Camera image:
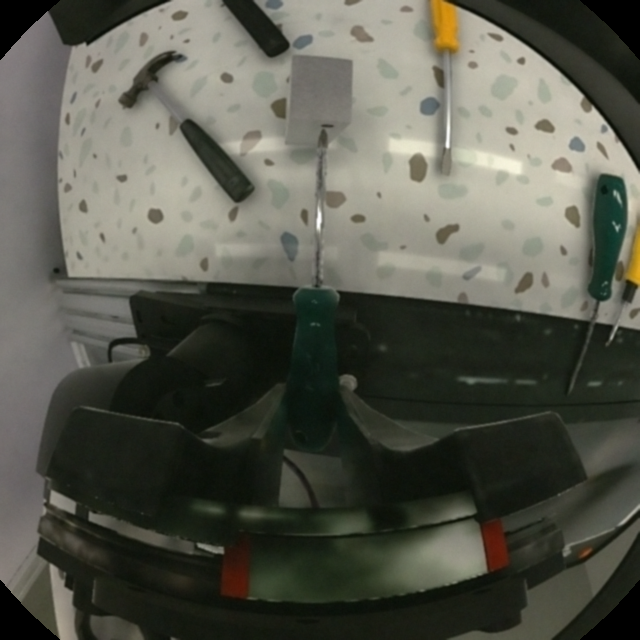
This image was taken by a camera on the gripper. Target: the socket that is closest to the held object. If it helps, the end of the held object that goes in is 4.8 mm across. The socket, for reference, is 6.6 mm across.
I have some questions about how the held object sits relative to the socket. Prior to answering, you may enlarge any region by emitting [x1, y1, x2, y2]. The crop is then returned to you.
[270, 90, 370, 190]
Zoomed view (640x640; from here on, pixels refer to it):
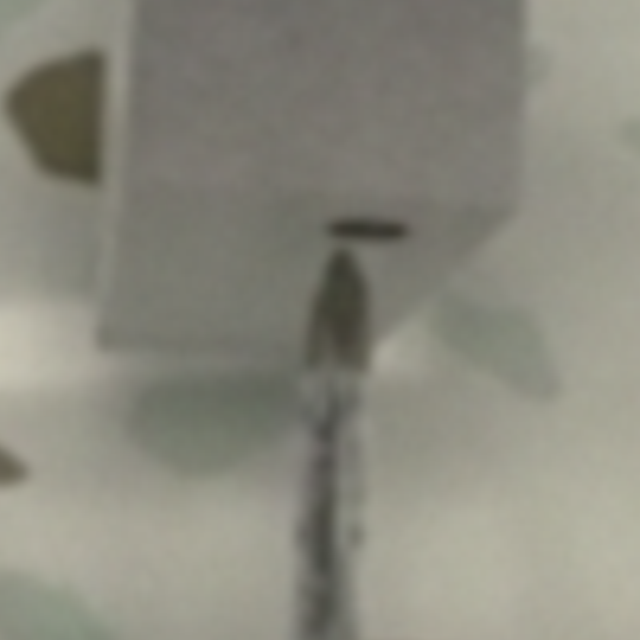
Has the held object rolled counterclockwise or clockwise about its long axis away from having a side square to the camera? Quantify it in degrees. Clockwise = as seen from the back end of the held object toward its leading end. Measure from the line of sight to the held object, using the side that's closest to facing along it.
Hard to tell from this view: probably between 43° clockwise and 1° counterclockwise. A closer look or another angle would help.
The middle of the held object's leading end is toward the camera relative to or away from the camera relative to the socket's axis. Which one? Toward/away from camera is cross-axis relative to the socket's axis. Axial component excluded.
Toward
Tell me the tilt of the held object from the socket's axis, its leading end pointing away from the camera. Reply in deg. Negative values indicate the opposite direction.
9
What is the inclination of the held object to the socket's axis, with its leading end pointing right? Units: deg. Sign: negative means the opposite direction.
0
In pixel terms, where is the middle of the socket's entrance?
[366, 230]
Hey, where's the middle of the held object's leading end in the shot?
[342, 249]
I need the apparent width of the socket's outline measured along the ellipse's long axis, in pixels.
89 px
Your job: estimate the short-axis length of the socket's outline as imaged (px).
21 px
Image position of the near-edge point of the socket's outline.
[367, 219]
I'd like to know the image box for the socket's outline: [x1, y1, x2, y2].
[322, 219, 411, 241]
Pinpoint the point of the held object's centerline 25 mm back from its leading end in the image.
[328, 572]
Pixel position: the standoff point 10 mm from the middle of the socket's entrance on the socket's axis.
[362, 353]
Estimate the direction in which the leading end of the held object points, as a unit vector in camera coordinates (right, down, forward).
[0.04, -0.96, -0.26]
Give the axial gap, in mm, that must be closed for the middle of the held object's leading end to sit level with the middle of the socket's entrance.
3.3 mm
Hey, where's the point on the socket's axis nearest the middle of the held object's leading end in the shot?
[365, 271]
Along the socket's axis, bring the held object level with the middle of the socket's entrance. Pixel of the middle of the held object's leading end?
[343, 206]
